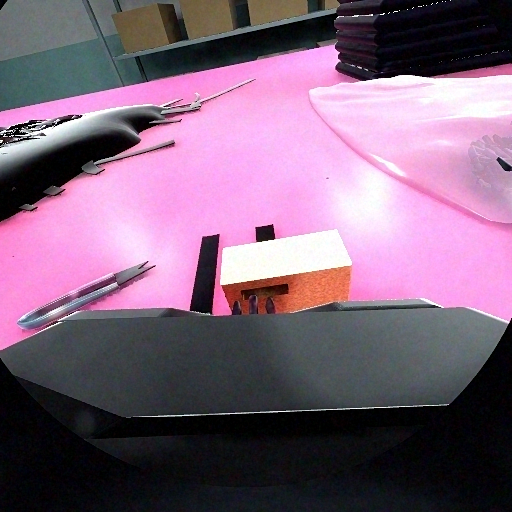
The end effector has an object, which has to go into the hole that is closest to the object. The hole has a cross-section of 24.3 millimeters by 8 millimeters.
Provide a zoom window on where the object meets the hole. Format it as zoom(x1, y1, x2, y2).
zoom(220, 260, 350, 390)
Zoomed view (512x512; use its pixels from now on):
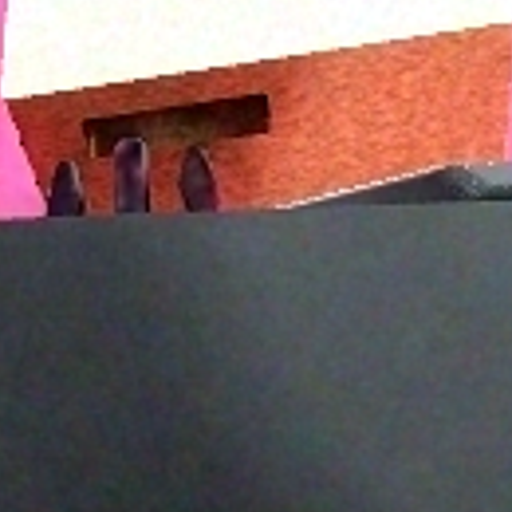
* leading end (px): [130, 145]
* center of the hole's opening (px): [177, 126]
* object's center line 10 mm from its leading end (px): [133, 210]
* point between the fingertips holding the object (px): [133, 286]
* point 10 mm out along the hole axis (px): [182, 188]
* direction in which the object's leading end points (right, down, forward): [-0.04, -0.68, 0.74]
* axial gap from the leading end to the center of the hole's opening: 0.29 cm
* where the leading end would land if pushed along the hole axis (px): [130, 127]
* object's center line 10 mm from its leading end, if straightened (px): [133, 209]

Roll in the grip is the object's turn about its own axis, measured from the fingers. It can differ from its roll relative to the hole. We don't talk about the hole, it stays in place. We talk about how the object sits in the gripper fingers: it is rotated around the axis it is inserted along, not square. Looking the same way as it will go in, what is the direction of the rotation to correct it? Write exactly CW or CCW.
CW

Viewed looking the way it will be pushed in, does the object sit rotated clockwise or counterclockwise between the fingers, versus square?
counterclockwise

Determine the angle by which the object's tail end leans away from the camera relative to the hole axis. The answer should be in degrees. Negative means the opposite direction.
1
